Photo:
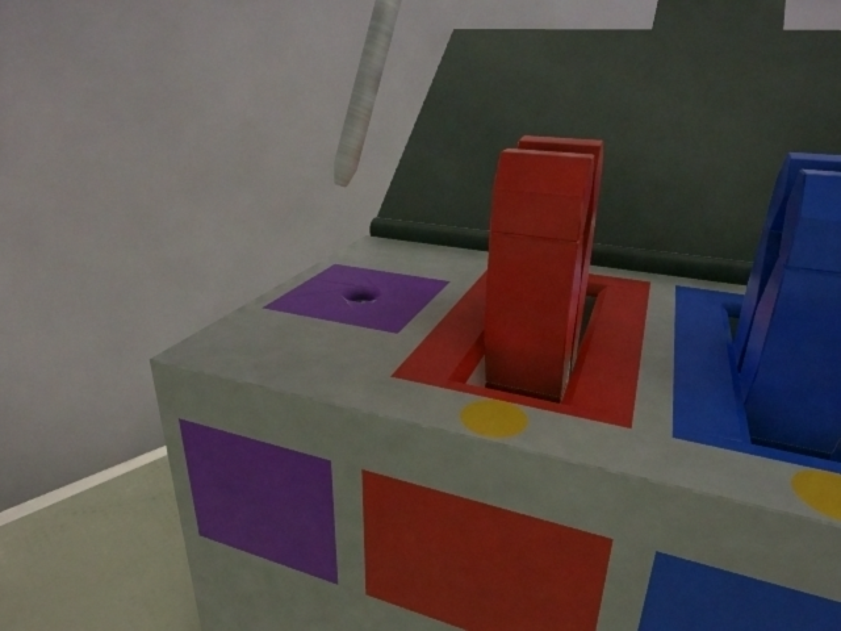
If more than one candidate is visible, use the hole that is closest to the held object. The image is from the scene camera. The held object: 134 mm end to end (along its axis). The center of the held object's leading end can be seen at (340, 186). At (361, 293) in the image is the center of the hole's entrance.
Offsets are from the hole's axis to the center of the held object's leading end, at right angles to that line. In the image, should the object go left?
No

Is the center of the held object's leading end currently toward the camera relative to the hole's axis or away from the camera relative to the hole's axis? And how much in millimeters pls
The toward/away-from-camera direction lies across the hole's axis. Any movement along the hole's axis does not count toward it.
9.1 mm toward

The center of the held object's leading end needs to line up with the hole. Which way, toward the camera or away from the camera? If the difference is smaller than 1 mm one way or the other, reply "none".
Away

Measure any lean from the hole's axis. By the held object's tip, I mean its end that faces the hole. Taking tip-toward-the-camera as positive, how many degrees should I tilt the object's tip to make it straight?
-11 degrees

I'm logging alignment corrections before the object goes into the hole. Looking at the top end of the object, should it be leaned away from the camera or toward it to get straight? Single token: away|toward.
toward

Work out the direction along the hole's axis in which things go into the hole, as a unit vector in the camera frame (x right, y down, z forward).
[-0.01, 0.91, 0.41]

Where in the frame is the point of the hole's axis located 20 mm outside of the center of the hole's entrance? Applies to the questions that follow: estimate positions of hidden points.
(359, 213)

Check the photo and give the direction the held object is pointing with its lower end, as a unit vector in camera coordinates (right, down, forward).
[-0.28, 0.94, 0.18]

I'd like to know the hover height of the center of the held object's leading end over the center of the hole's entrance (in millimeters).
28.1

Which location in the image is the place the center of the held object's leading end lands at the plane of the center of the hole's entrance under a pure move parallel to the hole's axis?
(345, 309)

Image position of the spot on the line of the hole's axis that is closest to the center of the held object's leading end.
(358, 177)
